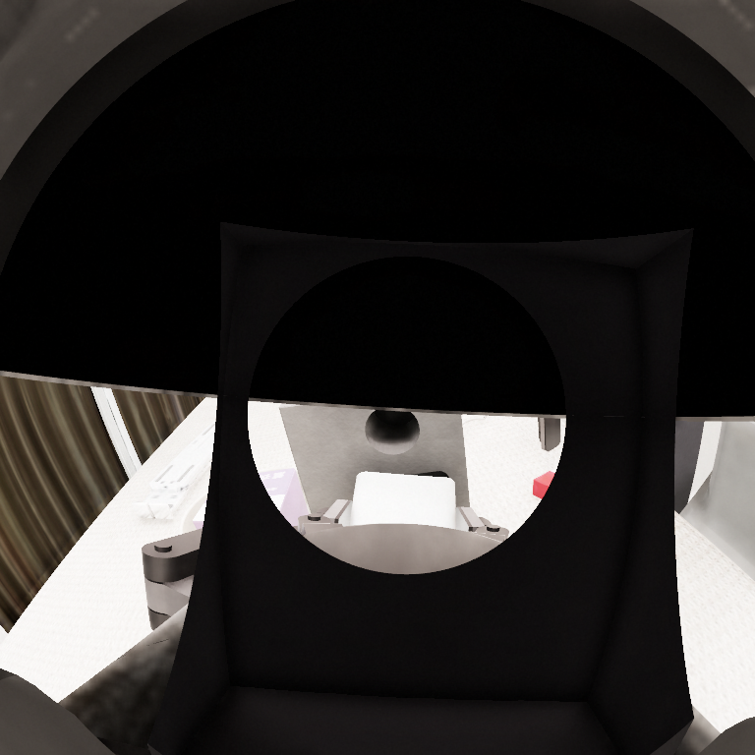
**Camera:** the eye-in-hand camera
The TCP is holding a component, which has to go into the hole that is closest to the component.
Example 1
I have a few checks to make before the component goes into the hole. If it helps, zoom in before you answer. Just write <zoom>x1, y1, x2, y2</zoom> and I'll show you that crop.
<zoom>280, 370, 480, 570</zoom>
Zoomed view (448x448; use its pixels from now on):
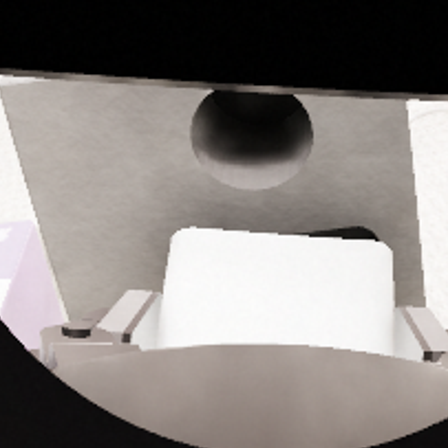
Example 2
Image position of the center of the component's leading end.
x=279, y=265
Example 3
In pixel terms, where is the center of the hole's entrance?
x=278, y=283
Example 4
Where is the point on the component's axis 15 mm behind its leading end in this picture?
x=276, y=322
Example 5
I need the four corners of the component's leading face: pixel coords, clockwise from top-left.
x=171, y=224, x=396, y=240, x=377, y=299, x=174, y=284
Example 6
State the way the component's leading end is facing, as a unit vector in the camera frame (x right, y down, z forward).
[0.10, -0.66, 0.75]
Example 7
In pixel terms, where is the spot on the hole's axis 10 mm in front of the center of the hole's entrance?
x=277, y=308
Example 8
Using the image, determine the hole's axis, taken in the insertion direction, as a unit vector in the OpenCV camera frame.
[0.09, -0.30, 0.95]
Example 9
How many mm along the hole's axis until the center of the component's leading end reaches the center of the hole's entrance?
6 mm
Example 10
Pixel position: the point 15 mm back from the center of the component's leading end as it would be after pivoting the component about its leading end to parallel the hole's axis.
x=278, y=303
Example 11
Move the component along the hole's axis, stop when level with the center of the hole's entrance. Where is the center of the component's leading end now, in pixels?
x=280, y=250
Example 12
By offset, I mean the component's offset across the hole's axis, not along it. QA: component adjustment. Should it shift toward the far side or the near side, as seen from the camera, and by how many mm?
Far side, 10 mm
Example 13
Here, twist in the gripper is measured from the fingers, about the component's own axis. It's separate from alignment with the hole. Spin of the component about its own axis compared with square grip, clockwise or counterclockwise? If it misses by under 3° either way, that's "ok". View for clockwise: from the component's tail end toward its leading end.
ok
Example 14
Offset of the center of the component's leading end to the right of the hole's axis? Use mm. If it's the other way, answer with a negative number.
0
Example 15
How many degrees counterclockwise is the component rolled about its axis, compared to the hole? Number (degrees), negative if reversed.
-13
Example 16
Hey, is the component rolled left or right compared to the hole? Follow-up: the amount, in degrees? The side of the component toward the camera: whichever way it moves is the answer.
Right, 13°
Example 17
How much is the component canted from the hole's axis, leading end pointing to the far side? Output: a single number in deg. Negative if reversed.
-24
